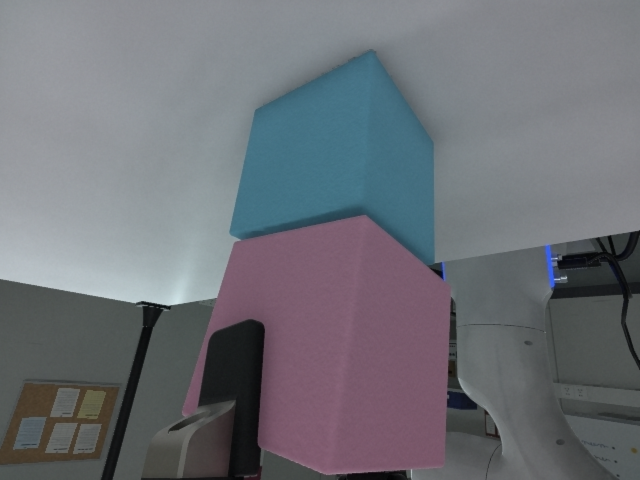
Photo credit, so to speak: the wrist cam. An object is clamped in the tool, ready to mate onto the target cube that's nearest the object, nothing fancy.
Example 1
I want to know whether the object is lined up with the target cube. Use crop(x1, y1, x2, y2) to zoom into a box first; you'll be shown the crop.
crop(150, 100, 530, 480)
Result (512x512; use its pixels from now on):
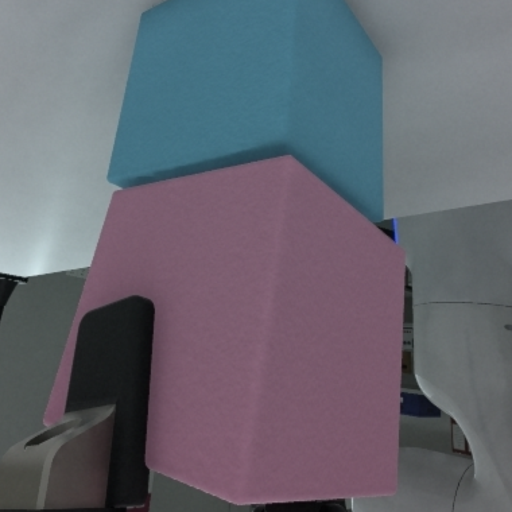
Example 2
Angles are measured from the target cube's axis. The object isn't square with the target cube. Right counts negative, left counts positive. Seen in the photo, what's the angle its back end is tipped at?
4°
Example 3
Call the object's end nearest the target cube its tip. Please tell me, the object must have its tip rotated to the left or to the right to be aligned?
To the left.
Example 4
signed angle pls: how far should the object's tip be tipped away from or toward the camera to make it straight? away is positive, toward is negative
-3°
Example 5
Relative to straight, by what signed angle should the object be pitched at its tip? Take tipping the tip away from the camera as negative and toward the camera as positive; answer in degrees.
+3°
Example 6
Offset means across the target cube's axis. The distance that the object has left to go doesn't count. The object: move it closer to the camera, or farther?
Farther
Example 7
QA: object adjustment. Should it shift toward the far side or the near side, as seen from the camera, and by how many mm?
Far side, 3.3 mm
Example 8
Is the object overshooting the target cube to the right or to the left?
right
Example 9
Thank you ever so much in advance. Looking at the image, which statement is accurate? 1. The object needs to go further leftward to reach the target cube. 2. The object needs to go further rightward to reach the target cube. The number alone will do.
1
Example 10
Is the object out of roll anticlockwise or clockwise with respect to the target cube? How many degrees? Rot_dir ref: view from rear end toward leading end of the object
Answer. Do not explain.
4 deg anticlockwise
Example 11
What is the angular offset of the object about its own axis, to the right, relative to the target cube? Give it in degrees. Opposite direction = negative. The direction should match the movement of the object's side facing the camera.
-4
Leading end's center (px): (260, 219)
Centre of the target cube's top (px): (248, 203)
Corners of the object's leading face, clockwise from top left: (111, 189), (291, 151), (407, 249), (243, 256)
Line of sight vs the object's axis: 70 deg
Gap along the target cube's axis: 5.7 mm
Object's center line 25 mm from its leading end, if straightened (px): (252, 309)
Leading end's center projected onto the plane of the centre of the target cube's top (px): (261, 200)
